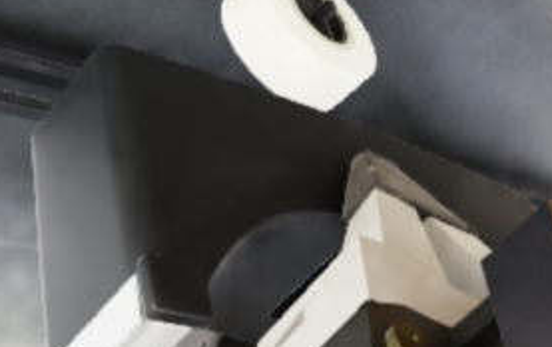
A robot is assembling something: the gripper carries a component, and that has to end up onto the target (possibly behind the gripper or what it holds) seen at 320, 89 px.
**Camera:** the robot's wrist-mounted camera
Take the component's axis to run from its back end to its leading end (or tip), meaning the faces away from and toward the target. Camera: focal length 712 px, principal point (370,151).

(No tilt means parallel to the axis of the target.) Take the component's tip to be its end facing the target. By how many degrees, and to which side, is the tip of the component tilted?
4° to the left
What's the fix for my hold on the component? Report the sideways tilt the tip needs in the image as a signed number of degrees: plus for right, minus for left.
4°
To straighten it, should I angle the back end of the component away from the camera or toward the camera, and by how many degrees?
Away from the camera, 7 degrees
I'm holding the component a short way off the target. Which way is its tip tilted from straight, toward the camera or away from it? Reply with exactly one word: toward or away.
away
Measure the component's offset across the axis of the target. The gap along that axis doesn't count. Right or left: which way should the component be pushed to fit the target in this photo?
It should be pushed to the right.
